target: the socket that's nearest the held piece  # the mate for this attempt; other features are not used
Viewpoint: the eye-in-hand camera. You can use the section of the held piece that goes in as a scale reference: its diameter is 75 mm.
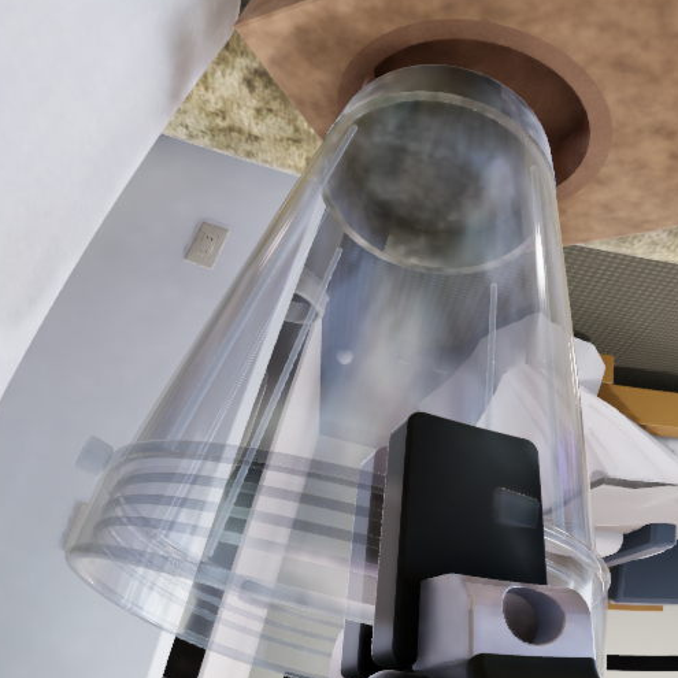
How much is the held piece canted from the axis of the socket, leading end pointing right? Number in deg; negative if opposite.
-1
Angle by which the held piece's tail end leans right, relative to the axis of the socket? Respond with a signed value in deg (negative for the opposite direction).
1
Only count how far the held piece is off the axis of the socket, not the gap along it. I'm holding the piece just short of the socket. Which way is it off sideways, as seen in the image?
Left.
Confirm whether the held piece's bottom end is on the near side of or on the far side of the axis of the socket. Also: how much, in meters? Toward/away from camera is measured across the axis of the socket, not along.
0.0034 m to the far side
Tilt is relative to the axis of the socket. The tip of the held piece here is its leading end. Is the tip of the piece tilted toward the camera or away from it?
away
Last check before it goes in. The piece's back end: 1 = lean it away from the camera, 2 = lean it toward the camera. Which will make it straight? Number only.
1
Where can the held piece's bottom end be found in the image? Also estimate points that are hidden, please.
[443, 152]
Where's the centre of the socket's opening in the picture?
[471, 130]
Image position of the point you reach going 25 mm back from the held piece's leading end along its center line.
[431, 202]
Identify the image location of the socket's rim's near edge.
[493, 42]
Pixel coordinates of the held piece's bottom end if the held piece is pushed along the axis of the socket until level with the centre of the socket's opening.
[448, 132]
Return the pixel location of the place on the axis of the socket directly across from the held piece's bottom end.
[467, 151]
